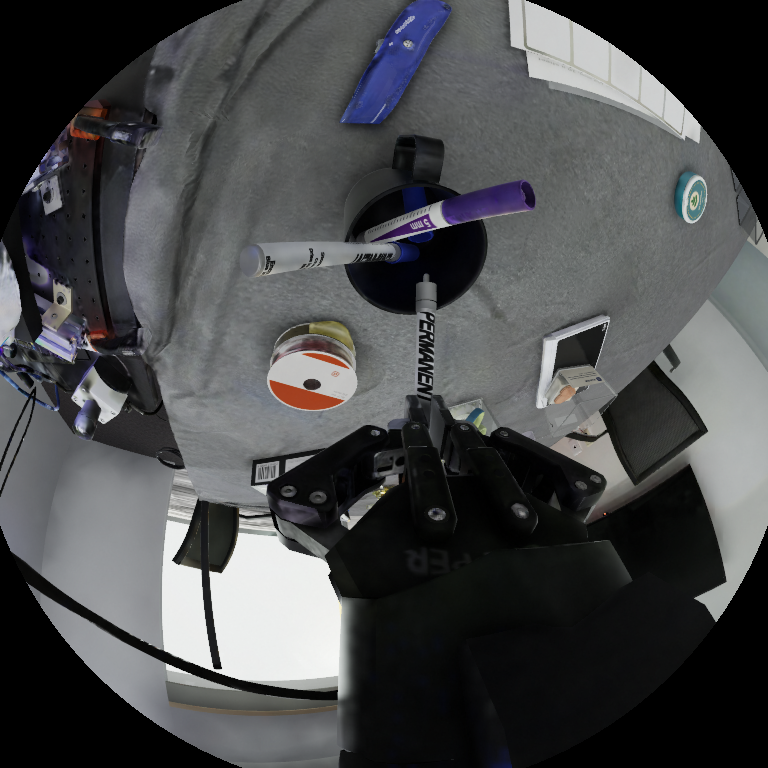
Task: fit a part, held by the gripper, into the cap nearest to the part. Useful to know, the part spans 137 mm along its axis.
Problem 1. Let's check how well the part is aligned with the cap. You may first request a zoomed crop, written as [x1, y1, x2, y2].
[360, 200, 510, 350]
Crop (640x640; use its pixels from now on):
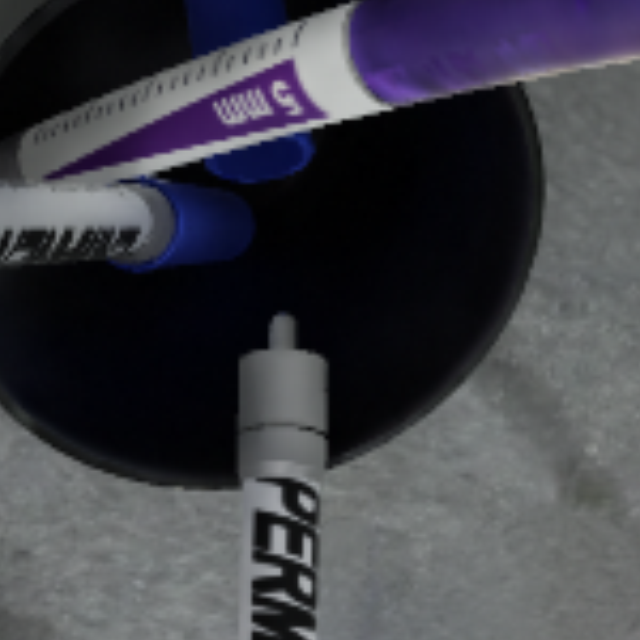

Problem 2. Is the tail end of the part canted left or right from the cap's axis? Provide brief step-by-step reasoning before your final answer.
Leading end at (283, 314)
30 mm back along its center line: (281, 507)
If it were straight, that would be at (307, 507)
The difference has a component of 26.1 px left
At about 6.91 px/mm, that's 26.1 / 6.91 = 3.8 mm
Its tail end leans asin(3.8 / 30) = 7° that way, so its leading end points right
Answer: Left

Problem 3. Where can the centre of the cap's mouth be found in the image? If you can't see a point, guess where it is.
(259, 158)

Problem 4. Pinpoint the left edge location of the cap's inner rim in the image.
(213, 163)

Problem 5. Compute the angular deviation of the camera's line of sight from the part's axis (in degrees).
69

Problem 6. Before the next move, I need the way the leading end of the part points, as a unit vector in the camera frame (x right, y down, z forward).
[0.04, -1.00, -0.03]

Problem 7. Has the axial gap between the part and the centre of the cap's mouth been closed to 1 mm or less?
No

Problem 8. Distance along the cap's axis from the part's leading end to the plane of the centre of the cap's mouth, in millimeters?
26.1 mm

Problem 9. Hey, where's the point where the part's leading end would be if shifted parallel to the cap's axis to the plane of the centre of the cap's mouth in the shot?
(261, 162)
